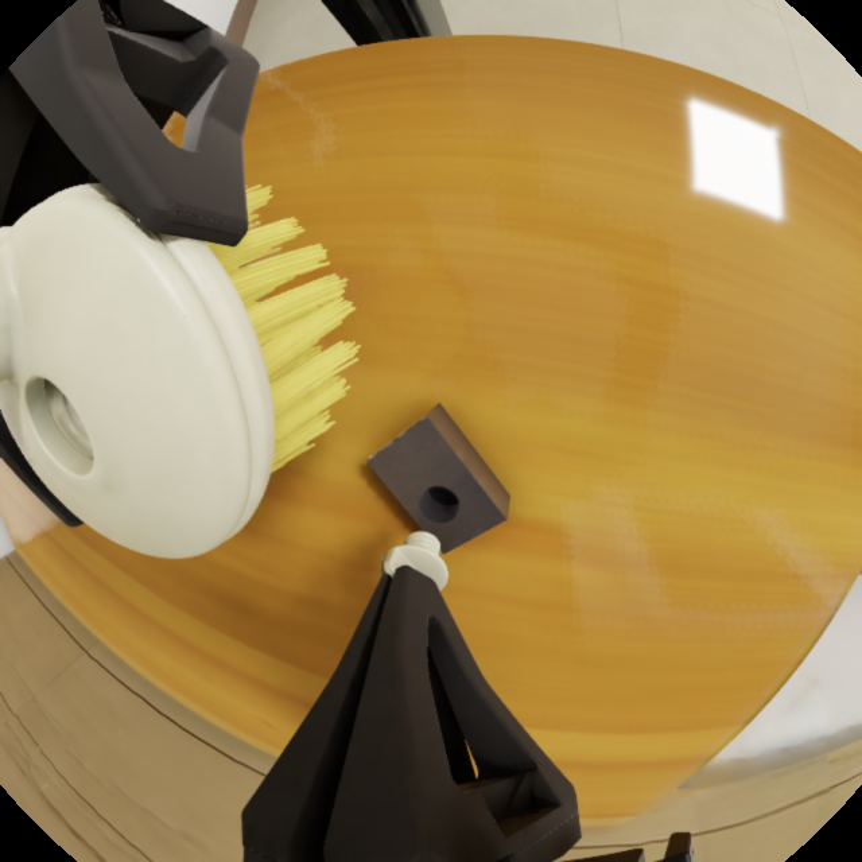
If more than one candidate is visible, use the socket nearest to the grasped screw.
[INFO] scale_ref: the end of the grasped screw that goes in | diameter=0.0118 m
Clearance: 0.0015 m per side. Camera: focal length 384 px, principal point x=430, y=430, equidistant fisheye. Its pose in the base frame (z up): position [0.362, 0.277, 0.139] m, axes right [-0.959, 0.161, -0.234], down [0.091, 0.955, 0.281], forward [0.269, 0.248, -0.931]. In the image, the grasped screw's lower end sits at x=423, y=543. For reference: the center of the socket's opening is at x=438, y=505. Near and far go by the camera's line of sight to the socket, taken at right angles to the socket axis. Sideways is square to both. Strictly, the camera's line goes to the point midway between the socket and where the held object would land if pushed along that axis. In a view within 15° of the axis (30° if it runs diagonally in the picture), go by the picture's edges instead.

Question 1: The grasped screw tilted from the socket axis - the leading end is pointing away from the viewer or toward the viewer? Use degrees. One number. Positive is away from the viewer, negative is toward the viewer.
-0.5
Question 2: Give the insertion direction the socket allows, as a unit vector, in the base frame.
[0.00, 0.00, -1.00]
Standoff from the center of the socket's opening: 17.0 mm
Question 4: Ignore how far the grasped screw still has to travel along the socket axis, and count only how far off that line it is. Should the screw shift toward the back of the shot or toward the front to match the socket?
Toward the front
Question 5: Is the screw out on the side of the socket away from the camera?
Yes
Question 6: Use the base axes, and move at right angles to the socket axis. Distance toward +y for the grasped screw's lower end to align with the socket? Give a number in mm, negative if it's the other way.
-5.4
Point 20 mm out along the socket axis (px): x=424, y=534
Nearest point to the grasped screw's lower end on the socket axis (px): x=427, y=529
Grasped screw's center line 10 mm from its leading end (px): x=417, y=562
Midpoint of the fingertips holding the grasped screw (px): x=408, y=575
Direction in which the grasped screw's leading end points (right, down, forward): [0.16, -0.32, 0.93]
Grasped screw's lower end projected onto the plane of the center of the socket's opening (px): x=435, y=518
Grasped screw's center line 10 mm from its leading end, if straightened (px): x=415, y=560
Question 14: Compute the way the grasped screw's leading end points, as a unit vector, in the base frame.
[0.06, -0.05, -1.00]
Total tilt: 4.6 degrees
